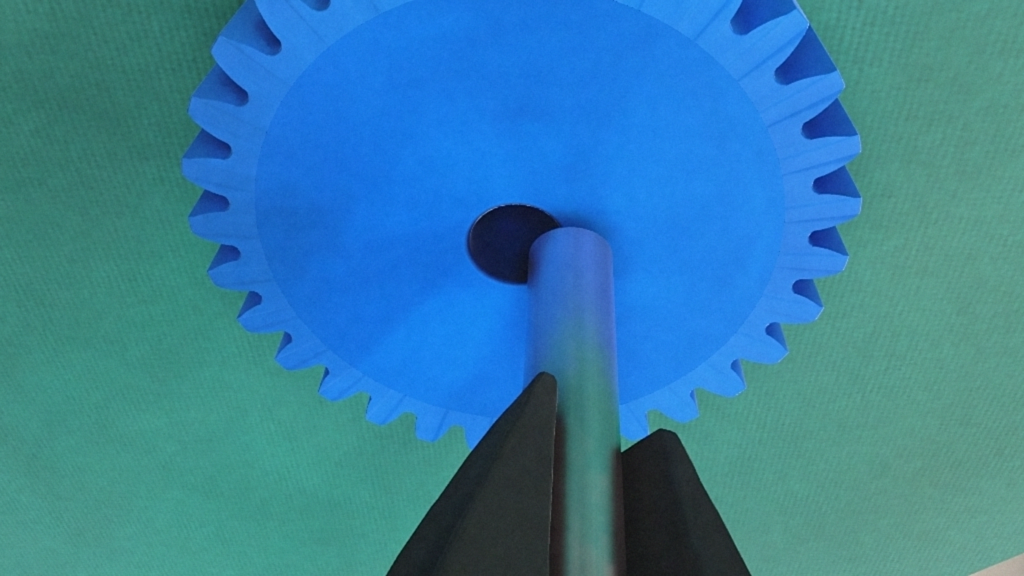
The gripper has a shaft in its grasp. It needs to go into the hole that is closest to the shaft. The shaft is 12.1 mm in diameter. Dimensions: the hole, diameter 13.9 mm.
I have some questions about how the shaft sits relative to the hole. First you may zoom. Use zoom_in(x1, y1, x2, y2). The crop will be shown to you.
zoom_in(360, 110, 770, 520)
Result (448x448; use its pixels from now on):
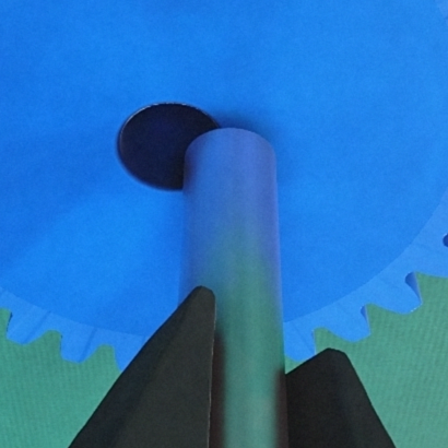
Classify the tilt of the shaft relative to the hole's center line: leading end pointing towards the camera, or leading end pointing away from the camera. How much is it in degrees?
9° towards
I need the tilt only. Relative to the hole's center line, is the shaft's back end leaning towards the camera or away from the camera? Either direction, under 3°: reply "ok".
Away
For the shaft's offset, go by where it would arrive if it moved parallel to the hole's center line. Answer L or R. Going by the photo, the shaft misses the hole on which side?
R
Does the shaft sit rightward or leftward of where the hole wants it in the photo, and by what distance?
Rightward, 7.9 mm
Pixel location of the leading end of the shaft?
(229, 158)
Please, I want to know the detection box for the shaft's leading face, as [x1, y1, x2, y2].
[184, 125, 275, 187]
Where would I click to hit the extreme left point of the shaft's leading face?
(184, 156)
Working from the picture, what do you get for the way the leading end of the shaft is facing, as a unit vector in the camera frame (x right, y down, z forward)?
[0.05, -0.76, 0.65]
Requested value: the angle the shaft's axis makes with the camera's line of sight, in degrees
47
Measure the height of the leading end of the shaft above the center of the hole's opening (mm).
1.9
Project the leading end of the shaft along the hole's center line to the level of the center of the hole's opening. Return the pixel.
(229, 149)
